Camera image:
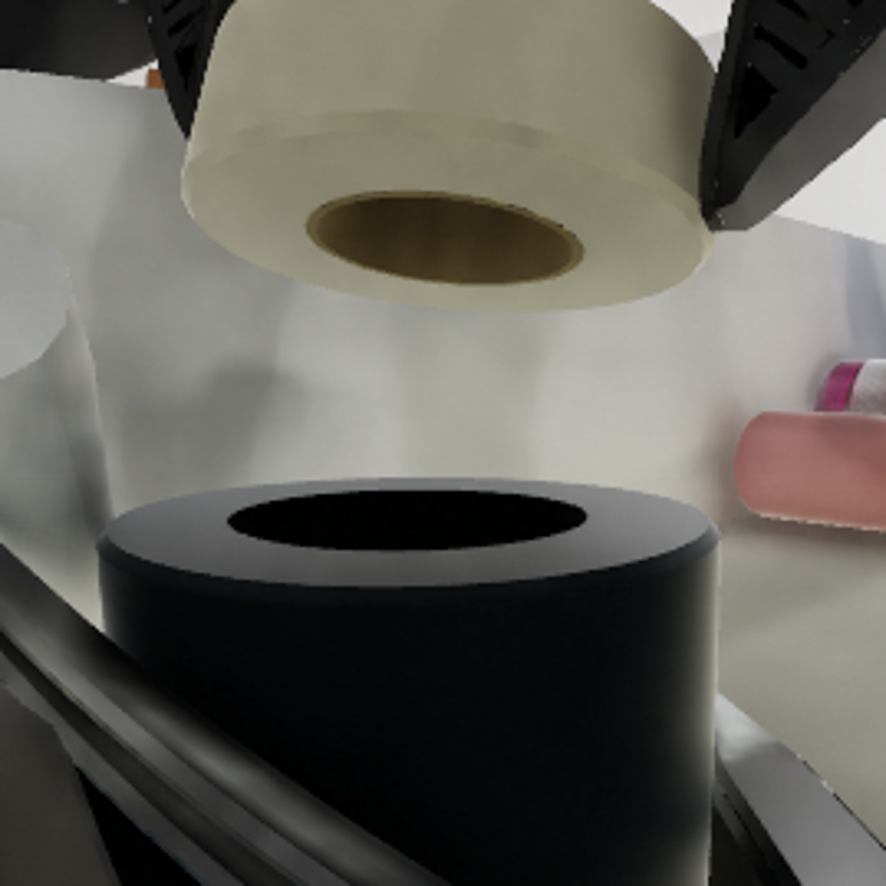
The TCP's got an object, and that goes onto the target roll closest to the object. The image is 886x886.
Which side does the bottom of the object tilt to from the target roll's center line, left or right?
left

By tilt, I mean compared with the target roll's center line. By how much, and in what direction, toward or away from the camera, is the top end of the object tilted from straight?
11° away from the camera

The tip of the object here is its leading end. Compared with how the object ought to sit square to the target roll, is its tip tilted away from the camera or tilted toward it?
Toward it
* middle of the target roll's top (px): (406, 513)
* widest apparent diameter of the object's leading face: 539 px
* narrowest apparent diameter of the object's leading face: 183 px
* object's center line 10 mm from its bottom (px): (456, 143)
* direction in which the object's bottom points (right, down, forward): [-0.06, 0.98, -0.17]

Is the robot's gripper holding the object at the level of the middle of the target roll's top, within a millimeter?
no
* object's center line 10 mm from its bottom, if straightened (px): (446, 136)
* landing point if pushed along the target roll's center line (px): (444, 511)
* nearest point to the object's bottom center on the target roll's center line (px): (406, 243)
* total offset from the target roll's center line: 3.5 mm
